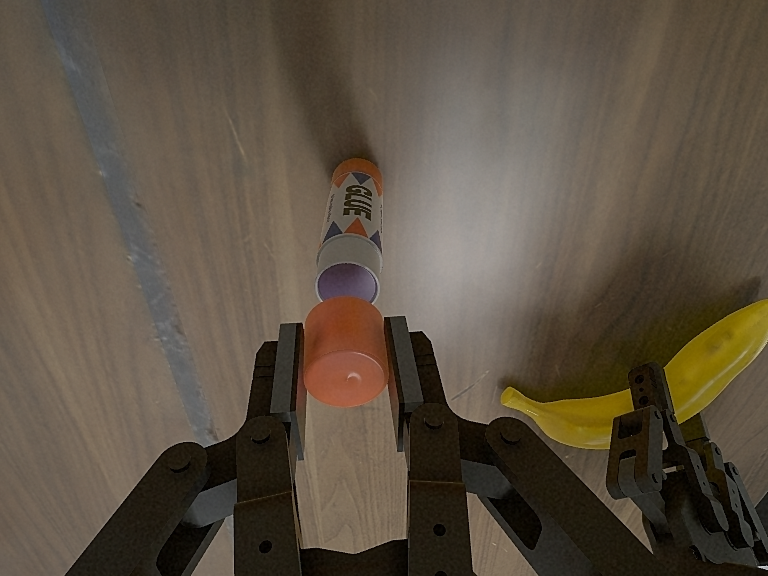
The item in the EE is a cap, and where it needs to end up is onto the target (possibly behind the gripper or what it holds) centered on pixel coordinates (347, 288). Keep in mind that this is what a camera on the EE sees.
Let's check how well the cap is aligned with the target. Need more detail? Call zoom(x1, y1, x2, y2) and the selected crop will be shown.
zoom(280, 210, 470, 400)
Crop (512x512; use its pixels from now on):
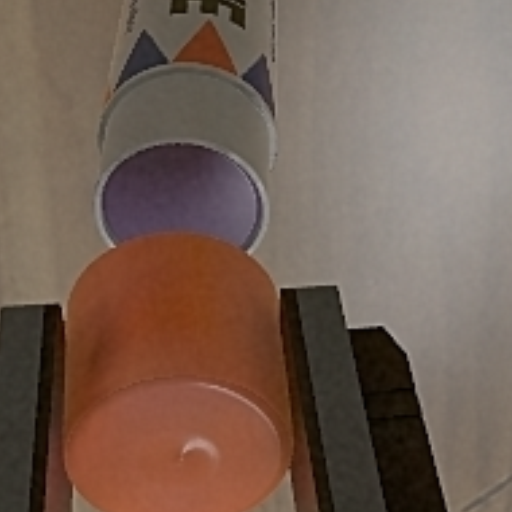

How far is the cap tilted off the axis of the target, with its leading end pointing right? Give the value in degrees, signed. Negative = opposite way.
-5.1
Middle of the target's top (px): (181, 211)
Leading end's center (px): (173, 315)
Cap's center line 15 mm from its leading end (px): (177, 398)
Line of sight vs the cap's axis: 40.9°
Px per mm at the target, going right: 7.1
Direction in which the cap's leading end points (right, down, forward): [-0.09, -0.59, 0.80]
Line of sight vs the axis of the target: 36.6°
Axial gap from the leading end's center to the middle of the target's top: 21.8 mm
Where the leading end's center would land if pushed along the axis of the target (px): (183, 214)
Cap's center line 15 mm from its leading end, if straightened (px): (165, 398)
